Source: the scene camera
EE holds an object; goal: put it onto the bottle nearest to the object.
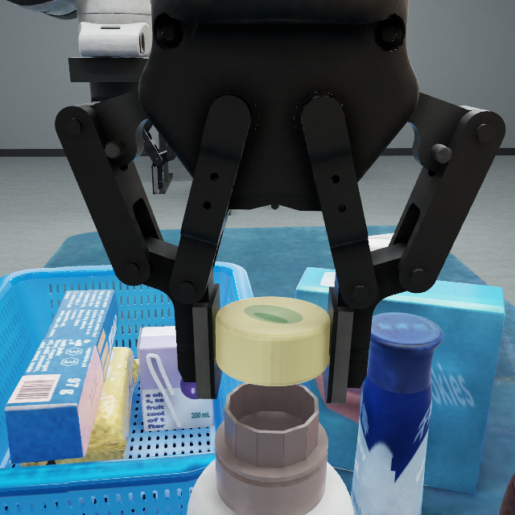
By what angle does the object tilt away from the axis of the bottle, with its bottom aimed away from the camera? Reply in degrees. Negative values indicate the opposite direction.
-5
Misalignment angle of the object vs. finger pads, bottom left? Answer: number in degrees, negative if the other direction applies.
0
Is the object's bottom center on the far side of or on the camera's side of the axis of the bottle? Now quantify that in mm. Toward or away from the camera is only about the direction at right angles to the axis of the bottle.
Far side, 4 mm
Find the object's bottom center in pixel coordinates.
(272, 361)
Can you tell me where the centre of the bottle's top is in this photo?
(271, 403)
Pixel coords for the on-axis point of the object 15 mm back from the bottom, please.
(272, 321)
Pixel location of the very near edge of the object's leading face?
(271, 388)
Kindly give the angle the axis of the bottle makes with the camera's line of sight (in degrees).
55°
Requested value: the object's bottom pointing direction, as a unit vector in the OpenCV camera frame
[-0.01, 0.97, 0.26]
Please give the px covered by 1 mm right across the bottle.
2.8
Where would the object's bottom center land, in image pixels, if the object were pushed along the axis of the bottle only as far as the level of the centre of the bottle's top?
(271, 396)
